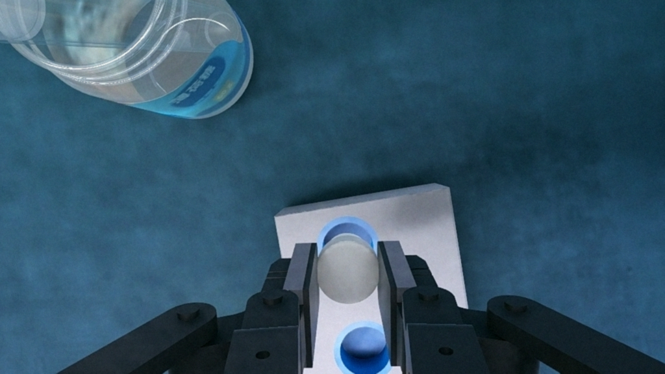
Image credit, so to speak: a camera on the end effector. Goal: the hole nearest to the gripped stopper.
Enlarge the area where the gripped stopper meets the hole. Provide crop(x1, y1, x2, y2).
crop(280, 170, 410, 300)
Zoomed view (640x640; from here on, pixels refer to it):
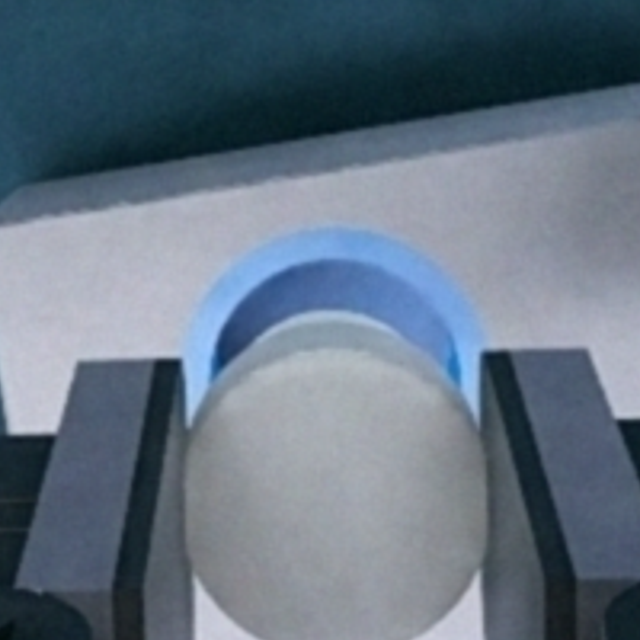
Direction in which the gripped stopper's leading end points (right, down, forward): [0.02, -0.06, 1.00]
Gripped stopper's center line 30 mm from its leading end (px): (335, 506)
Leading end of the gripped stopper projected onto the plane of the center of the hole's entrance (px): (328, 347)
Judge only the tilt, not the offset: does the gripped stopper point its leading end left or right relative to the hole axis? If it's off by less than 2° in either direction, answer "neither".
neither
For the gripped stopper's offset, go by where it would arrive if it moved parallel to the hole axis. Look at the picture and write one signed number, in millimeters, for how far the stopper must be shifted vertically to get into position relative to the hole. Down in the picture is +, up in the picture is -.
+3.3 mm
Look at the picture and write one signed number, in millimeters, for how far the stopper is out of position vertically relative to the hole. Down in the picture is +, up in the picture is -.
-3.3 mm
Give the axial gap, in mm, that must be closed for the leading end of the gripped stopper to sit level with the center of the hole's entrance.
Hard to tell from nearly end-on: about 23 to 46 mm. A look from the side would help.
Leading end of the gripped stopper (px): (330, 414)
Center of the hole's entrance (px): (335, 384)
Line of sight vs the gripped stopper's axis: 11°
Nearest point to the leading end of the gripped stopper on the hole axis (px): (338, 456)
